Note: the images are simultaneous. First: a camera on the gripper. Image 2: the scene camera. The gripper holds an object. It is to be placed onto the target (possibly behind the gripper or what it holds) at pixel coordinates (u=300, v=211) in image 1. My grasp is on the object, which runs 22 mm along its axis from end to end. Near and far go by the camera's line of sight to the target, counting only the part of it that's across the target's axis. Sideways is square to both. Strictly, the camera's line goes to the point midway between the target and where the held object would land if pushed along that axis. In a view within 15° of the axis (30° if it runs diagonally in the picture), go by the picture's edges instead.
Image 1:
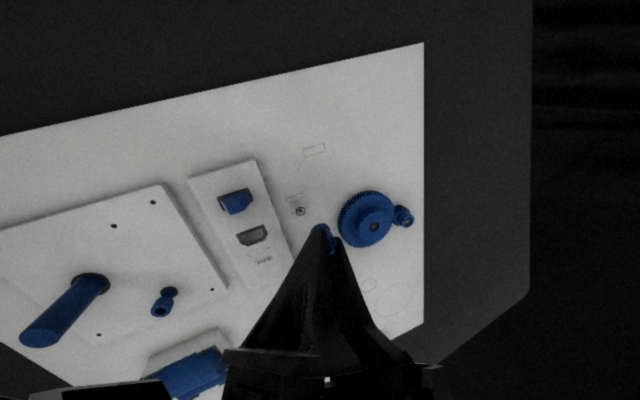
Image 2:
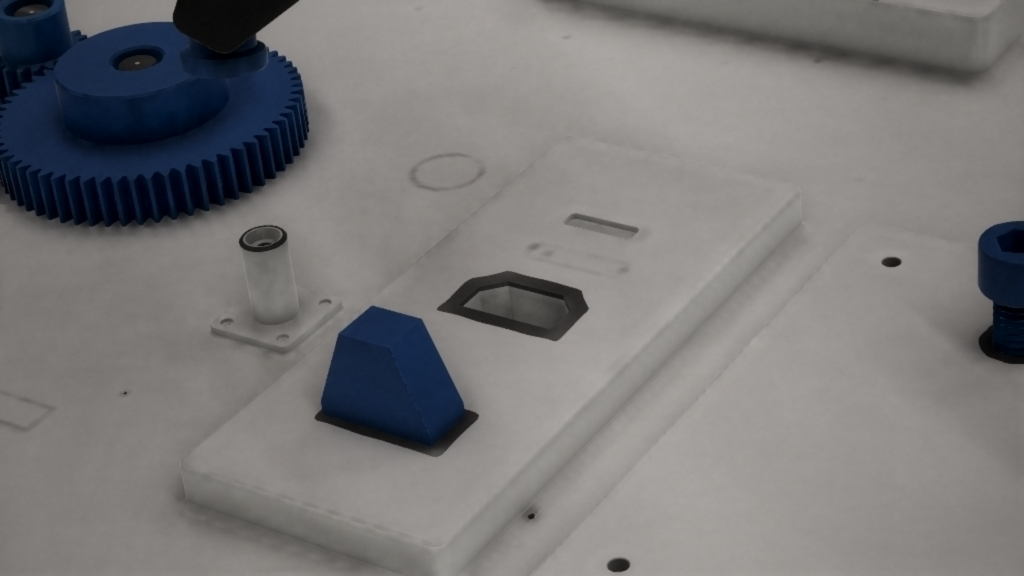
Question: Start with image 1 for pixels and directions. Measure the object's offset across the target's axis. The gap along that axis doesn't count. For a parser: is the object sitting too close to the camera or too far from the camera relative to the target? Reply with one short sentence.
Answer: It is too far from the camera.

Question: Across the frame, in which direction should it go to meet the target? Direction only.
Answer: left

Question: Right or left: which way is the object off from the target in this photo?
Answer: It's off to the right.

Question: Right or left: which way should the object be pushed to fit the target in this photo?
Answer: It should be pushed to the left.

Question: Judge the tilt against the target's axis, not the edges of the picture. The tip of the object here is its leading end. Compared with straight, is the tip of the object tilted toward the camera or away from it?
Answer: The tip is tilted 11° toward the camera.

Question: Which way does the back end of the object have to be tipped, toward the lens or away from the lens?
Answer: Toward the lens
